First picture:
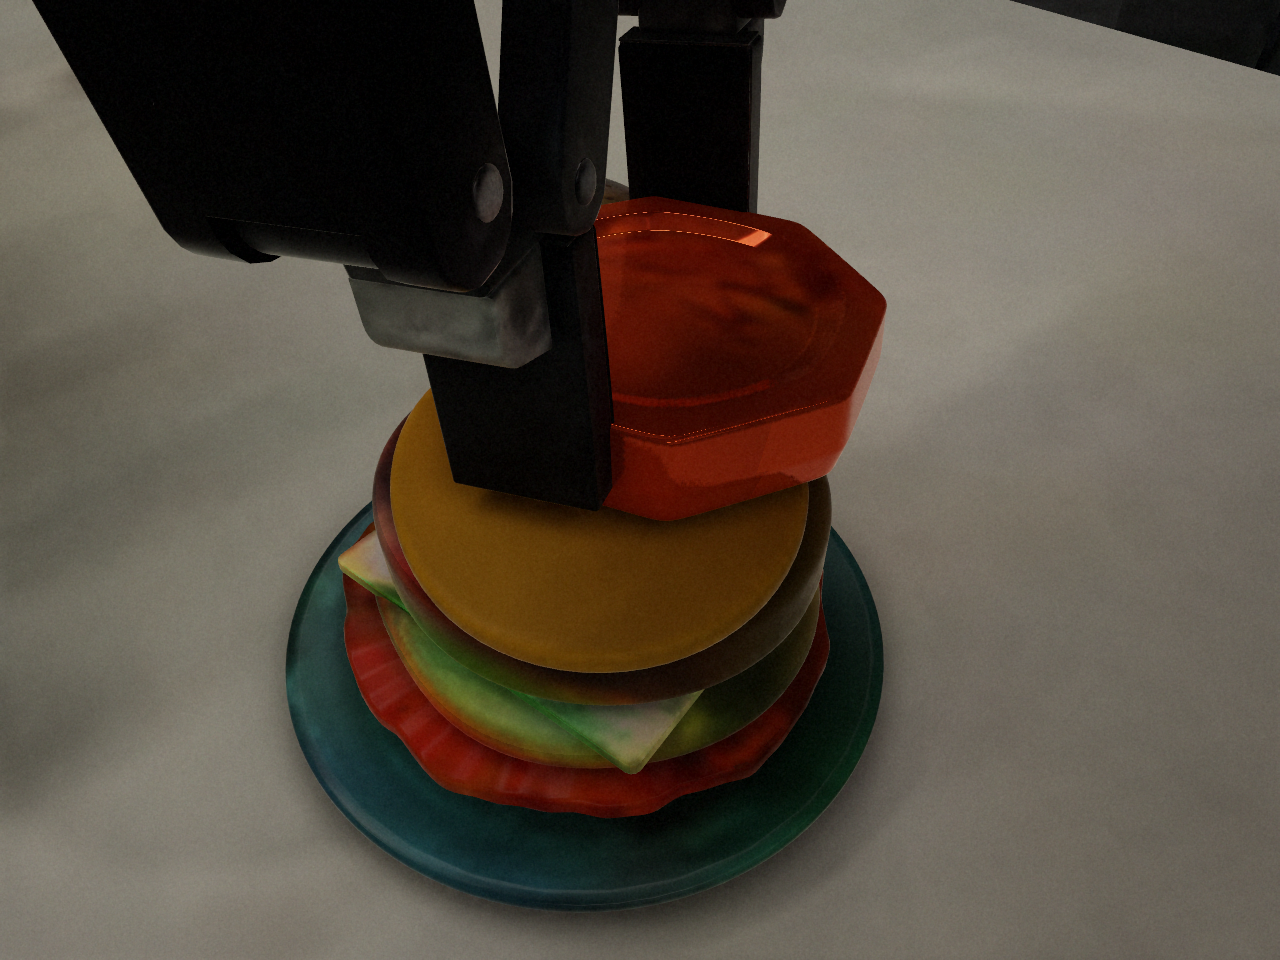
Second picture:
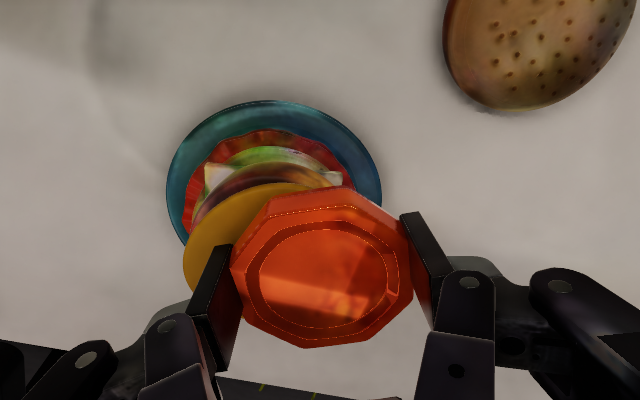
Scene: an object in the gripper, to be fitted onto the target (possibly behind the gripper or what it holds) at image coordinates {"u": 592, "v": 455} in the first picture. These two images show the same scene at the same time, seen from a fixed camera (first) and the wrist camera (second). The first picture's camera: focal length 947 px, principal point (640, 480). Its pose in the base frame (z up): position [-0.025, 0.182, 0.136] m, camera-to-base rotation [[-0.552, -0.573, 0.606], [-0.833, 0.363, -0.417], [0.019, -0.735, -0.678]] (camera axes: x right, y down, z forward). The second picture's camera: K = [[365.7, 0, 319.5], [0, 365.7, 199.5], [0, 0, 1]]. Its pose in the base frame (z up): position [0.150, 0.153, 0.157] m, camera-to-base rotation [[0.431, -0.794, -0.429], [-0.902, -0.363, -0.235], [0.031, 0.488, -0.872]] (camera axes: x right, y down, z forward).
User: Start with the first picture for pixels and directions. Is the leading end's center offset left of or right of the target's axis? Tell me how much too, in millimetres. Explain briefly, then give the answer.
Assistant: Leading end at (660, 378), target at (592, 455)
Gap along the axis ≈ 0.6 mm
Pushed straight on, it lands at (660, 381)
Its miss has a component of 66.3 px right
Scale that way ≈ 6.63 px/mm
Offset = 66.3 / 6.63 = 10.0 mm
Answer: 10.0 mm right

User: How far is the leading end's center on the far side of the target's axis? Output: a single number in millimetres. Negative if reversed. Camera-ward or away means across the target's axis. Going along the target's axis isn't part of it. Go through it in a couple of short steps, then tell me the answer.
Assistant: The first picture: leading end at (660, 378), target at (592, 455)
The second picture: leading end at (322, 258), target at (268, 260)
Let g be the gap along the axis, d the offset away from the first picture's camera, and s the offset to the right in the first picture
s ≈ 10.0 mm
In the first picture it looks 12.0 mm out along the axis: 0.75 g + 0.66 d - 0.03 s = 12.0
In the second picture it looks -3.1 mm out along the axis: 0.63 g - 0.51 d + 0.58 s = -3.1
Solving: g = 0.5 mm, d = 18.1 mm
Answer: +18.1

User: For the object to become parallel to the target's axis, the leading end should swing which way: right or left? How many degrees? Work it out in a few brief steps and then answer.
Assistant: Leading end at (660, 378)
10 mm back along its center line: (662, 324)
If it were straight, that would be at (662, 324)
The difference has a component of 0.5 px left
At about 6.65 px/mm, that's 0.5 / 6.65 = 0.1 mm
Its tail end leans asin(0.1 / 10) = 1° that way, so its leading end points right
Answer: 1° left

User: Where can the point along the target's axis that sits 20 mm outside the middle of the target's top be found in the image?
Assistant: (590, 339)

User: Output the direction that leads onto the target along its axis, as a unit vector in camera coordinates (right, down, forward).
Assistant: [-0.02, 0.74, 0.68]

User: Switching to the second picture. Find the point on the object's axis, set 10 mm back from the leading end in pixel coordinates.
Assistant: (323, 276)

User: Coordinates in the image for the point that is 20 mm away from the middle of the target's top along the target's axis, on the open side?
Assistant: (262, 298)

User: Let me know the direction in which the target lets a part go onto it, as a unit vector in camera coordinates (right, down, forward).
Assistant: [-0.03, -0.49, 0.87]

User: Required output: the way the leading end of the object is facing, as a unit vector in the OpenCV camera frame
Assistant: [-0.03, -0.48, 0.88]

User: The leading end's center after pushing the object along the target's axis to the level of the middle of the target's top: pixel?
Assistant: (322, 258)

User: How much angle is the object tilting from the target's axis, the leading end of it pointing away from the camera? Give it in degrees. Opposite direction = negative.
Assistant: 0

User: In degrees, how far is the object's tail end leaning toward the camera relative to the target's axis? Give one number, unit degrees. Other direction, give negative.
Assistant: 0
